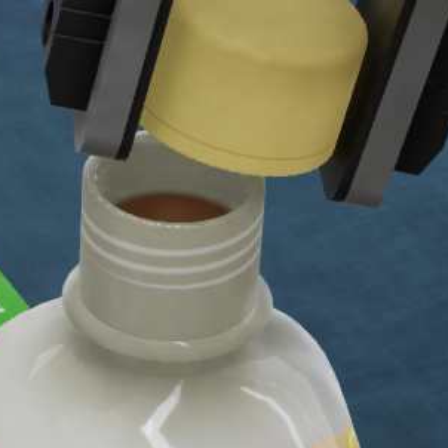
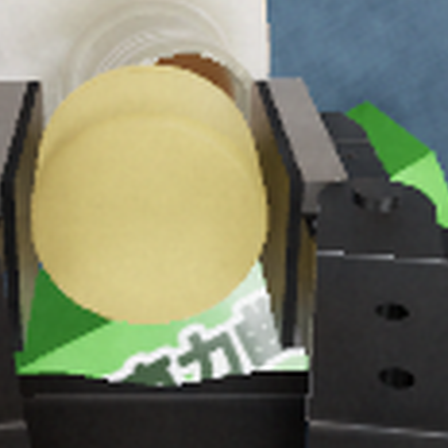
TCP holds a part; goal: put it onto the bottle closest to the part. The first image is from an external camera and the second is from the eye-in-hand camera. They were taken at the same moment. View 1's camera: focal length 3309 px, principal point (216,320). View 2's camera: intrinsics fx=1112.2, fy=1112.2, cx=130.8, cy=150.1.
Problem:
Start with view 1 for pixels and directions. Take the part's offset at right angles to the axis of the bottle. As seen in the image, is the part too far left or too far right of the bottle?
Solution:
Too far right
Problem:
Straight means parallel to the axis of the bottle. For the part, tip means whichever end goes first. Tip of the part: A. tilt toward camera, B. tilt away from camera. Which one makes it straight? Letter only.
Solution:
B
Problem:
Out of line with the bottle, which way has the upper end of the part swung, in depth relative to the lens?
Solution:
Away from the lens
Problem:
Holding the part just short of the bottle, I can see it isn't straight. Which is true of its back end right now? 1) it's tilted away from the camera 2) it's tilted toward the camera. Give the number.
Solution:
1
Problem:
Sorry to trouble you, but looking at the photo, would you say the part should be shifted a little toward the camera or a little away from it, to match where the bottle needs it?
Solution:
toward
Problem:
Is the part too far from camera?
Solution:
Yes
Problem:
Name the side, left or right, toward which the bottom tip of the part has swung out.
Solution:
left
